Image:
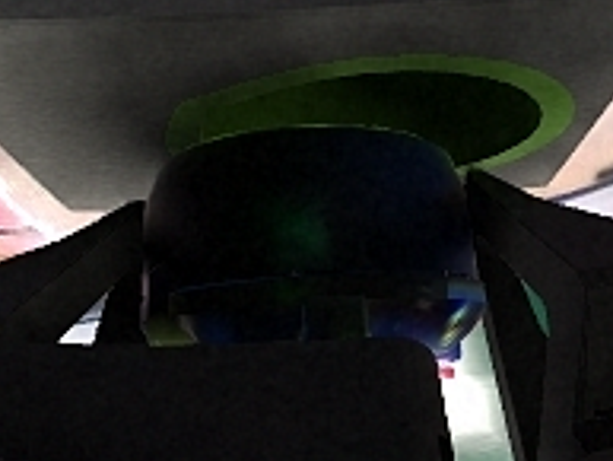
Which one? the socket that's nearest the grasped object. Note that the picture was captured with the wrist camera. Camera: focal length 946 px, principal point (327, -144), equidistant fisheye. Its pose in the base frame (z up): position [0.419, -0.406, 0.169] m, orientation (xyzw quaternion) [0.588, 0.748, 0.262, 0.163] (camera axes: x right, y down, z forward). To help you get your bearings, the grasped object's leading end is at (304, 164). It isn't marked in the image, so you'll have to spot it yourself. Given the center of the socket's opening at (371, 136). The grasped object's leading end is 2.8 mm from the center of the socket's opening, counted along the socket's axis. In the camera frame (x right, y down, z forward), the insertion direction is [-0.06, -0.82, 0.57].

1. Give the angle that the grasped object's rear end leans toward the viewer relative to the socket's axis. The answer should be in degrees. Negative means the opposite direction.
-1

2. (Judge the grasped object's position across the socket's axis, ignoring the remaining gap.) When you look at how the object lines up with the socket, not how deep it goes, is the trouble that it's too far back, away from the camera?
Yes

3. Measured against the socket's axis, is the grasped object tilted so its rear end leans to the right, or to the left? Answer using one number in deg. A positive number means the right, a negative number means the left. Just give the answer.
0

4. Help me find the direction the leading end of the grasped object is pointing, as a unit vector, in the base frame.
[-0.33, -0.09, -0.94]

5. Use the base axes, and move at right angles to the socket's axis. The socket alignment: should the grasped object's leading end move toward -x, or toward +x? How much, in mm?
-x, 10.0 mm

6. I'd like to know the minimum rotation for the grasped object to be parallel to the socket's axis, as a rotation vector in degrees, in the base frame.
[0, 0, 0]

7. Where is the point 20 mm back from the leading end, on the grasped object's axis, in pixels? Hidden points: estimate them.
(310, 264)

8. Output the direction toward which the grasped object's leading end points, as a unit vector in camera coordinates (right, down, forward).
[-0.06, -0.83, 0.56]

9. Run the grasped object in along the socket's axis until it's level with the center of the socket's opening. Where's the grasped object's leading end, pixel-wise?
(304, 151)

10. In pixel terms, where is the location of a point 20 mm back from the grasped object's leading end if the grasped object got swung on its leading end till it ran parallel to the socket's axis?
(310, 264)
